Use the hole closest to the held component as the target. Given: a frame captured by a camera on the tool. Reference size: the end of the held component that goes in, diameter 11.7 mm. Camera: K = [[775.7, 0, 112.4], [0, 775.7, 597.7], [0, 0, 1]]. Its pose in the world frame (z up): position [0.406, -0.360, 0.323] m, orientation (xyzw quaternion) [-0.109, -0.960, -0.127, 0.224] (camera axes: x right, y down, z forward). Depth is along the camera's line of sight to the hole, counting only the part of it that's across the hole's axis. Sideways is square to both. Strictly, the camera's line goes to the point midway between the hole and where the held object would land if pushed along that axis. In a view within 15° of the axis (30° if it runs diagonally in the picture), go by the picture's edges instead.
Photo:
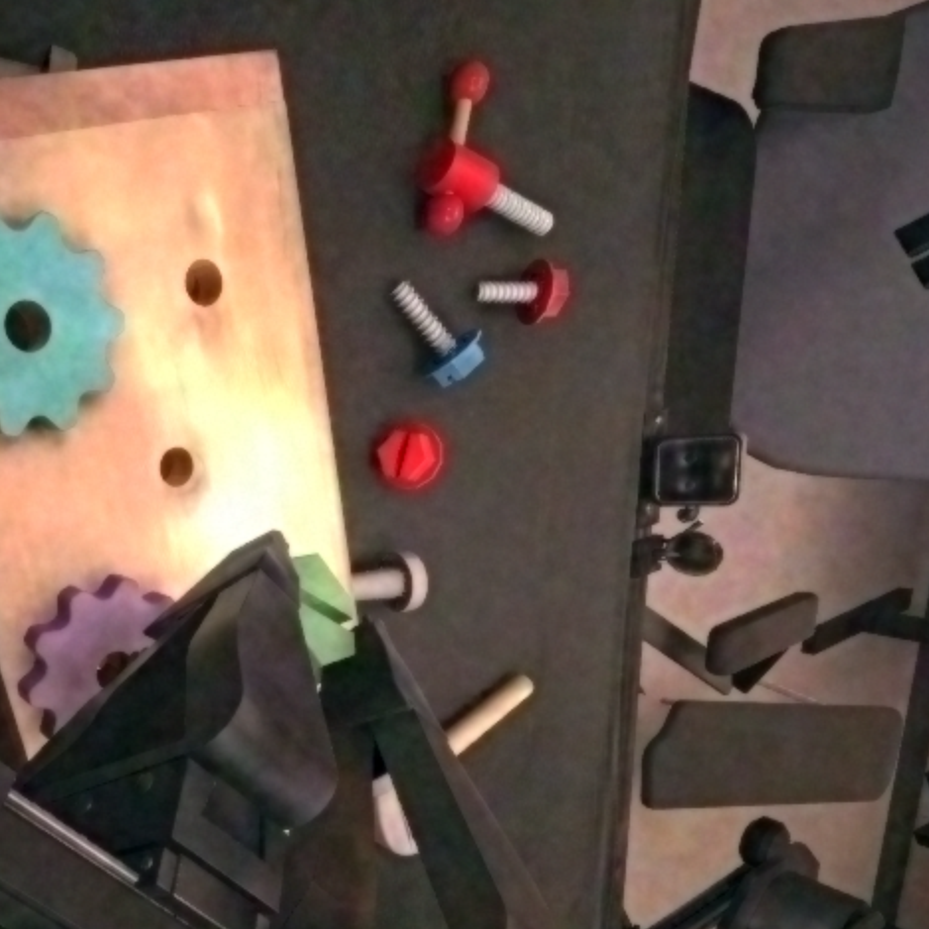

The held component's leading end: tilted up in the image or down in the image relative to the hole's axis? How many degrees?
33 degrees down
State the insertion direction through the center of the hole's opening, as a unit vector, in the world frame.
[0.00, 0.00, -1.00]
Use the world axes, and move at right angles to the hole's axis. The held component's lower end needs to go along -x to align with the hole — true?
No
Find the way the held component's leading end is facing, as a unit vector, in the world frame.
[0.37, 0.40, -0.84]
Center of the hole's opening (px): [116, 672]
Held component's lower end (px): [139, 670]
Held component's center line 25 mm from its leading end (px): [207, 645]
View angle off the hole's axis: 33 degrees
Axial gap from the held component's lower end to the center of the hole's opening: 12 mm
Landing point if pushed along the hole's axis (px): [117, 658]
